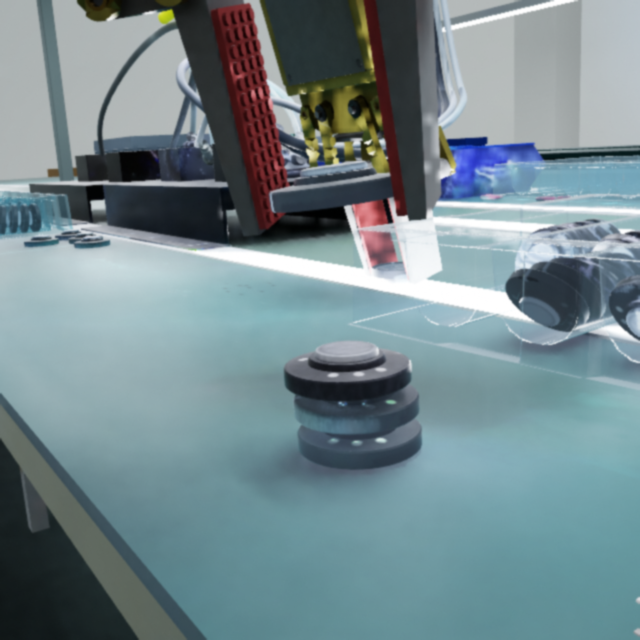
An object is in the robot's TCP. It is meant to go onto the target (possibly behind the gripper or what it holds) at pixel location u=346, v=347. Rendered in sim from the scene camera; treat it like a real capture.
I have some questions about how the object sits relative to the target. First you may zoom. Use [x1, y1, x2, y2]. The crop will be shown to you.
[220, 90, 500, 370]
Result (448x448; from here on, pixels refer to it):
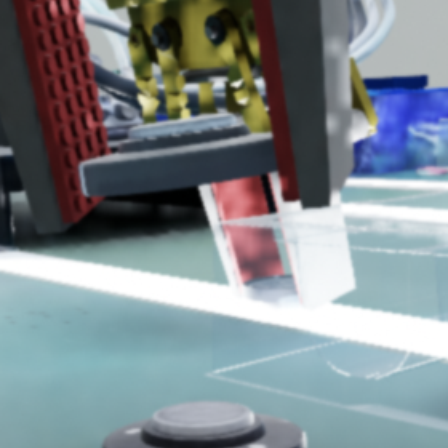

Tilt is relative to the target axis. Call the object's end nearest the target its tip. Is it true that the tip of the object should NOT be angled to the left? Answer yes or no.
no

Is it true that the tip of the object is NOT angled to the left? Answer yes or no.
yes

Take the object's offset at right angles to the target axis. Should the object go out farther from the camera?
Yes

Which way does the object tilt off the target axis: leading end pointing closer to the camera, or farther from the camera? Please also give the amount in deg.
closer, 0.2°

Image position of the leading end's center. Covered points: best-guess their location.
(189, 179)

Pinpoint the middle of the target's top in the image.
(201, 412)

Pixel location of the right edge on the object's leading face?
(297, 164)

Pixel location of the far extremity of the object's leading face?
(188, 172)

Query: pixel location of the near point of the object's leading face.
(189, 187)

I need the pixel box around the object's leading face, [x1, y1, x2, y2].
[83, 163, 297, 196]

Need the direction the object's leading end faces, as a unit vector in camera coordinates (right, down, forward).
[0.14, 0.97, 0.21]

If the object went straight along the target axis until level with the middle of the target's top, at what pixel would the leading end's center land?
(201, 415)

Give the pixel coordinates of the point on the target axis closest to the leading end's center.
(189, 178)
